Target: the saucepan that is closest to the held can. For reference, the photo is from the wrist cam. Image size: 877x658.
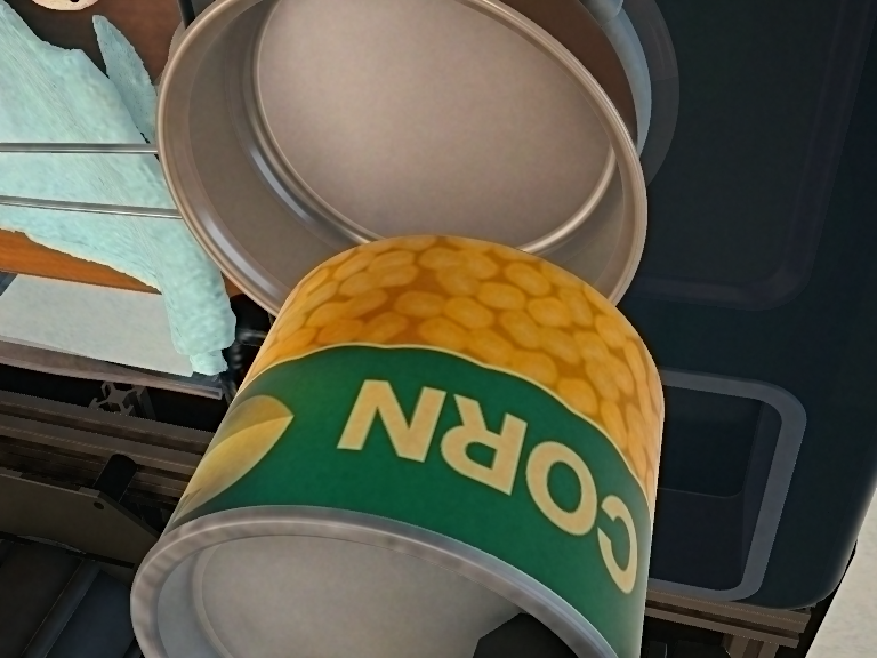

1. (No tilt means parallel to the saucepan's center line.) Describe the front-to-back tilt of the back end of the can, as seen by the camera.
Leaning toward the camera
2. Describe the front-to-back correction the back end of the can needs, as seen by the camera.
Leaning away from the camera
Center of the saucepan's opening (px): [393, 203]
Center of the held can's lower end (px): [462, 393]
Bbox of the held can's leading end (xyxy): [274, 232, 663, 521]
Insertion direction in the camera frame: [0.26, -0.69, 0.67]
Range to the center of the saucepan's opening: 20.5 cm
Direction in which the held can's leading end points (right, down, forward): [0.23, -0.65, 0.73]
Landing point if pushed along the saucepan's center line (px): [512, 241]
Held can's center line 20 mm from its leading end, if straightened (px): [431, 488]
